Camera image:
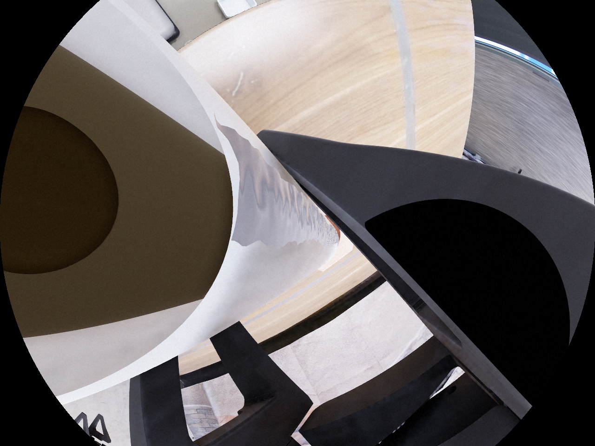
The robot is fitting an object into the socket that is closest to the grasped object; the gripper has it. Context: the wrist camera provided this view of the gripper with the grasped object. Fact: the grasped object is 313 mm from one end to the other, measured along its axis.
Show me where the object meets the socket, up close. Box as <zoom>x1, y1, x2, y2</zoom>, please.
<zoom>210, 170, 370, 330</zoom>
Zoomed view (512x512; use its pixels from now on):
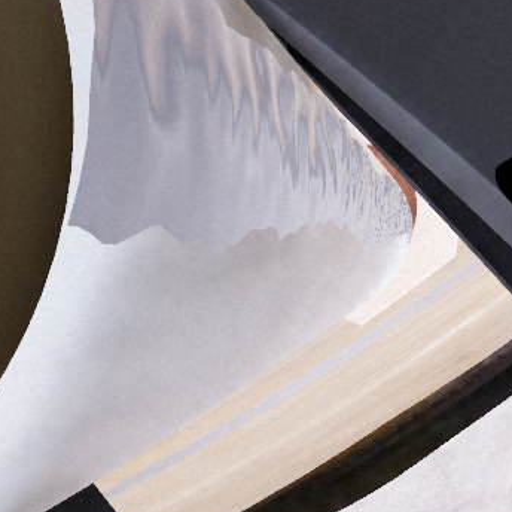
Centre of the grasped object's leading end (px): (334, 229)
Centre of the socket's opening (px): (345, 210)
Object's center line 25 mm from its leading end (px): (318, 227)
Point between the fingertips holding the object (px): (10, 94)
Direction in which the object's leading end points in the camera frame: [0.25, 0.11, 0.96]

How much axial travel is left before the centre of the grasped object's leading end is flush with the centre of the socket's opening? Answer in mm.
Unclear when looking along the axis: roughly 18 to 41 mm. A side view would help.
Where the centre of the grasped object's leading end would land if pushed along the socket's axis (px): (350, 222)

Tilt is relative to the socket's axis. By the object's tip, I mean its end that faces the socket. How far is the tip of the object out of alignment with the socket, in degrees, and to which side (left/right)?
2 degrees, left

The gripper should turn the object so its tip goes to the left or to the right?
So the tip goes to the right.

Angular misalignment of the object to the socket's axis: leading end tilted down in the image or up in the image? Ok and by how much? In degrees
6 deg down

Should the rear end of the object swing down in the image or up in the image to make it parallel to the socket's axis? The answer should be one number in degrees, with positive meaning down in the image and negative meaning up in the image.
6

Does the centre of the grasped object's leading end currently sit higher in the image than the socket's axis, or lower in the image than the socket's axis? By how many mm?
4.1 mm lower

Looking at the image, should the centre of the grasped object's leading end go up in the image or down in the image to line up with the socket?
Up
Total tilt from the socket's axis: 6 deg
